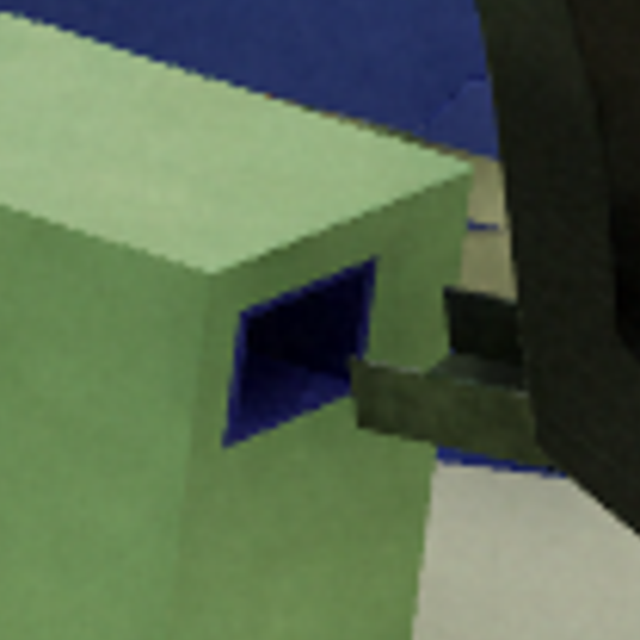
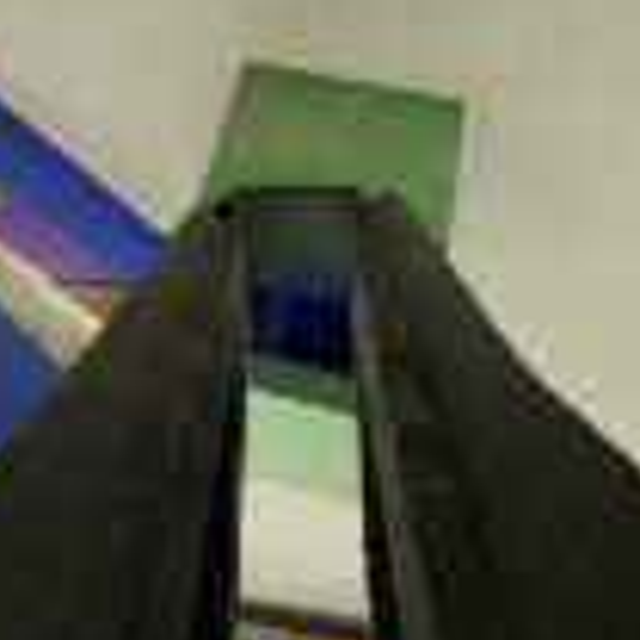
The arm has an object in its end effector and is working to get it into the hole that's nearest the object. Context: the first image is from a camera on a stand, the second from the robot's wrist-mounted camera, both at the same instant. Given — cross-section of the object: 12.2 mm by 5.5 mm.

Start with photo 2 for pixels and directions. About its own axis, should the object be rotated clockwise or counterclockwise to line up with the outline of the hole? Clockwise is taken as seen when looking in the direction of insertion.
Clockwise
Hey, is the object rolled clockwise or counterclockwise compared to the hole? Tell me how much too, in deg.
13.1° counterclockwise
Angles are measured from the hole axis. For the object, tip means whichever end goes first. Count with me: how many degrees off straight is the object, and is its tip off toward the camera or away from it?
7.9 degrees, away from the camera.
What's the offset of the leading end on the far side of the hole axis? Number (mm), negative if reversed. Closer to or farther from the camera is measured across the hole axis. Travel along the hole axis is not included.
-0.1
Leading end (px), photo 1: (401, 357)
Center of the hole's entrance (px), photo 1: (300, 351)
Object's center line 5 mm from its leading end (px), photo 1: (460, 369)
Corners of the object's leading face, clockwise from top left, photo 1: (347, 359), (446, 285), (455, 355), (356, 429)
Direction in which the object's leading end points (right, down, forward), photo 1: [-0.81, -0.18, 0.57]
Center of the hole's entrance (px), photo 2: (326, 325)
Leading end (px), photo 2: (302, 307)
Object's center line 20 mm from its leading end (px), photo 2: (299, 259)
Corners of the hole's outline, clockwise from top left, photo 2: (276, 276), (393, 303), (381, 379), (258, 348)
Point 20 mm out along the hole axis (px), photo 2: (323, 256)
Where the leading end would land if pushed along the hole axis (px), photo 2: (304, 328)
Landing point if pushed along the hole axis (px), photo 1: (322, 330)
